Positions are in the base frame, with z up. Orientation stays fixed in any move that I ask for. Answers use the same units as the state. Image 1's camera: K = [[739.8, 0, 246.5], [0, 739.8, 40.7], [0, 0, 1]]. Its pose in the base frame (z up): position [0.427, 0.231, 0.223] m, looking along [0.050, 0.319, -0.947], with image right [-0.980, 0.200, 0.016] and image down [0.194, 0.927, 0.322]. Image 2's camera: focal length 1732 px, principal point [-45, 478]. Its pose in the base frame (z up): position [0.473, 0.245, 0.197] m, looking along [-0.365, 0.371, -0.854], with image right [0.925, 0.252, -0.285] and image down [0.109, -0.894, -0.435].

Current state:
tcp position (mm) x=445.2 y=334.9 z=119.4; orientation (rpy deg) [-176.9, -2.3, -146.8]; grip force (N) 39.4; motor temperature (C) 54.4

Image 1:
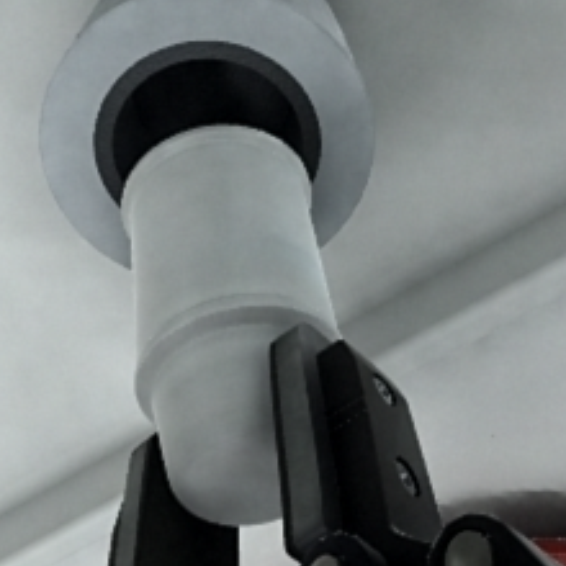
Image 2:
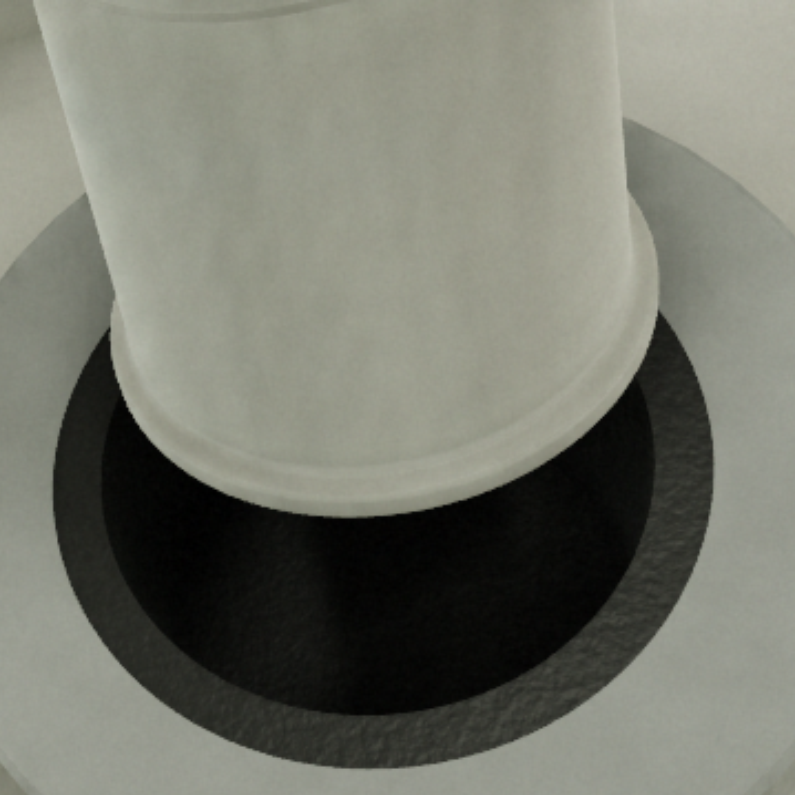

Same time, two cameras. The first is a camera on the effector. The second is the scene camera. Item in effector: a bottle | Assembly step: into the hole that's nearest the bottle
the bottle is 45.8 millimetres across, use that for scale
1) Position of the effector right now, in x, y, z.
x=445.2 y=334.9 z=119.4
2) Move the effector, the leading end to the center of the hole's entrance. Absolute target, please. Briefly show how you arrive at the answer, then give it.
Now at x=445.2 y=334.9 z=119.4
Move by x=0.3 y=-10.6 z=-7.9
x: 445.2 + 0.3 = 445.5
y: 334.9 - 10.6 = 324.3
z: 119.4 - 7.9 = 111.5
=> x=445.5 y=324.3 z=111.5
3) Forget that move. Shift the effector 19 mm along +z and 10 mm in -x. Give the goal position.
x=435.2 y=334.9 z=138.4
